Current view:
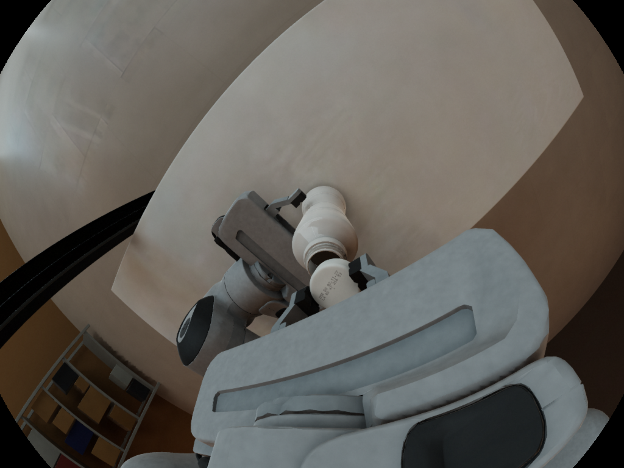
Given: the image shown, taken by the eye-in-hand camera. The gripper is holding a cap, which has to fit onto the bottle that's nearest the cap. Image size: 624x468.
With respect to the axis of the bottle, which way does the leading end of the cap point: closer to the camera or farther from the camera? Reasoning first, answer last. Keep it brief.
Leading end at [337, 282]
10 mm back along its center line: [335, 287]
If it were straight, that would be at [338, 289]
The difference has a component of 2.3 px closer to the camera
At about 1.09 px/mm, that's 2.3 / 1.09 = 2.1 mm
Its back end leans asin(2.1 / 10) = 12° that way, so its leading end points farther from the camera
Answer: farther
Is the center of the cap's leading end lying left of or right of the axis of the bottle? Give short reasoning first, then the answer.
Leading end at [337, 282], bottle at [325, 266]
Gap along the axis ≈ 24.8 mm
Pushed straight on, it lands at [335, 265]
Its miss has a component of 10.3 px right
Scale that way ≈ 1.17 px/mm
Offset = 10.3 / 1.17 = 8.8 mm
Answer: right
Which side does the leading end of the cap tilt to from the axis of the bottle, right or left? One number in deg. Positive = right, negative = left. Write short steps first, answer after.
Leading end at [337, 282]
10 mm back along its center line: [335, 287]
If it were straight, that would be at [338, 289]
The difference has a component of 2.9 px left
At about 1.37 px/mm, that's 2.9 / 1.37 = 2.1 mm
Its back end leans asin(2.1 / 10) = 12° that way, so its leading end points right
Answer: 12
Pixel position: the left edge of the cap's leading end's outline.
[313, 281]
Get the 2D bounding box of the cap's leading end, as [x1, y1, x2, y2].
[313, 258, 362, 304]
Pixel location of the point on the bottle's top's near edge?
[324, 249]
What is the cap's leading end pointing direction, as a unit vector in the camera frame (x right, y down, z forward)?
[0.26, -0.20, 0.94]
